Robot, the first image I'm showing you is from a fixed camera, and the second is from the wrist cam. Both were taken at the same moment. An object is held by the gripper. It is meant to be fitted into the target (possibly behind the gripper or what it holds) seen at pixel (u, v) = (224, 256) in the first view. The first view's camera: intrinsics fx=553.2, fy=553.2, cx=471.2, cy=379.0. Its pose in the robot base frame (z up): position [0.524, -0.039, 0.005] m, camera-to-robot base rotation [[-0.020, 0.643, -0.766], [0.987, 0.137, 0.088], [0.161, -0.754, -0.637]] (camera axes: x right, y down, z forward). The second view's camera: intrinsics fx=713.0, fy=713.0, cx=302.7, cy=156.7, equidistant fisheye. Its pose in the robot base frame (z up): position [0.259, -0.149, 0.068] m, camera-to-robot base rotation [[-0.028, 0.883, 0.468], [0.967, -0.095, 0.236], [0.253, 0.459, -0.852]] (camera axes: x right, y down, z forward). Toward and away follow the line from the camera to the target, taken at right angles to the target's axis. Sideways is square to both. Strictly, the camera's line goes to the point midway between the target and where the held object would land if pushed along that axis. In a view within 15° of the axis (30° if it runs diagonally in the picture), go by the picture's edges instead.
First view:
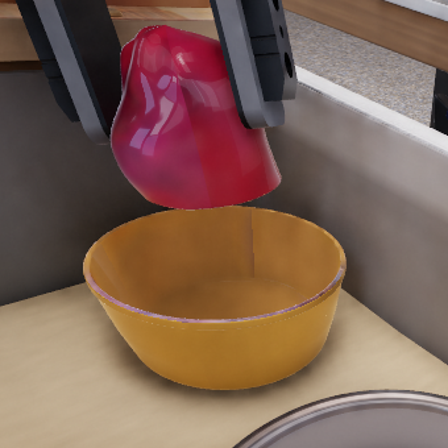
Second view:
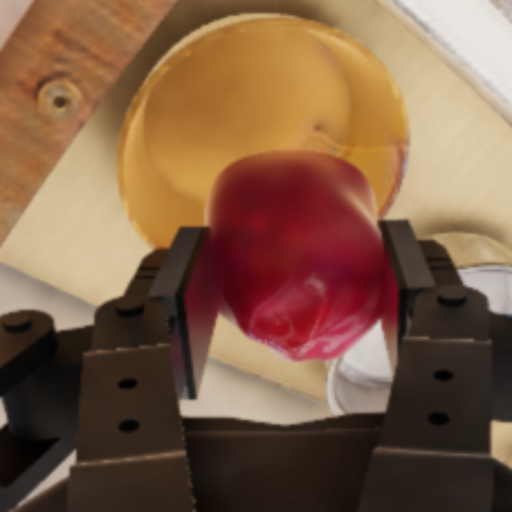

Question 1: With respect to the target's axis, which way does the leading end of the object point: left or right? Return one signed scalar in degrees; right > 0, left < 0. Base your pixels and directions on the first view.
+5
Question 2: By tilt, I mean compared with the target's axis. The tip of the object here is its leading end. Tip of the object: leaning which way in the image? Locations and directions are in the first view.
Right
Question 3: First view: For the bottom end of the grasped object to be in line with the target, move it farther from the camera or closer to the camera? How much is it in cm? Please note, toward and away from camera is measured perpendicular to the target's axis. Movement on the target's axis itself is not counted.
farther, 0.08 cm
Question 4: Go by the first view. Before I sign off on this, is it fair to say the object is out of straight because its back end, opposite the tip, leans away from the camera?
Yes
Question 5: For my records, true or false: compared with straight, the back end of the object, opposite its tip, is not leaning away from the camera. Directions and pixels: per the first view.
False
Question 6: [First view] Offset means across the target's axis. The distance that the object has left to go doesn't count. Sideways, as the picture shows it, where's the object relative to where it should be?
Too far left
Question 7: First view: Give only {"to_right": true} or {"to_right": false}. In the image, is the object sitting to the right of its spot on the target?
{"to_right": false}
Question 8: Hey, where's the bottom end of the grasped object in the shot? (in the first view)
(210, 183)
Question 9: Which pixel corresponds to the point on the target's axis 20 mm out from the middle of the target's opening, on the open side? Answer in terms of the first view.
(216, 201)
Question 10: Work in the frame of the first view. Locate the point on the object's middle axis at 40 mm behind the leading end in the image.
(174, 36)
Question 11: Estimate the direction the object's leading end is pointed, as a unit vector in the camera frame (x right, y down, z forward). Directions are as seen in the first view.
[-0.06, 0.77, 0.64]
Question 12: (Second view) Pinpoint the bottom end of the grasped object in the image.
(288, 219)
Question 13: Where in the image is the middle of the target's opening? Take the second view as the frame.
(268, 165)
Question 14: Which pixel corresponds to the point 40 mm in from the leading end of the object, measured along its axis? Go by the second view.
(315, 328)
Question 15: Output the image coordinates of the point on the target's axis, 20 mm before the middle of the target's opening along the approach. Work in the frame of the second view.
(285, 202)
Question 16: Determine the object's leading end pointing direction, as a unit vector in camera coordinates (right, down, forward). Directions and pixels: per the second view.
[-0.15, -0.46, 0.88]
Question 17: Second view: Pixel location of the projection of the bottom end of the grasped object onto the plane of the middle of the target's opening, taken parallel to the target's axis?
(266, 168)
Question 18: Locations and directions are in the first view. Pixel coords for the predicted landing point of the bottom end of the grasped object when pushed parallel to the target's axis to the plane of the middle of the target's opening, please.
(221, 257)
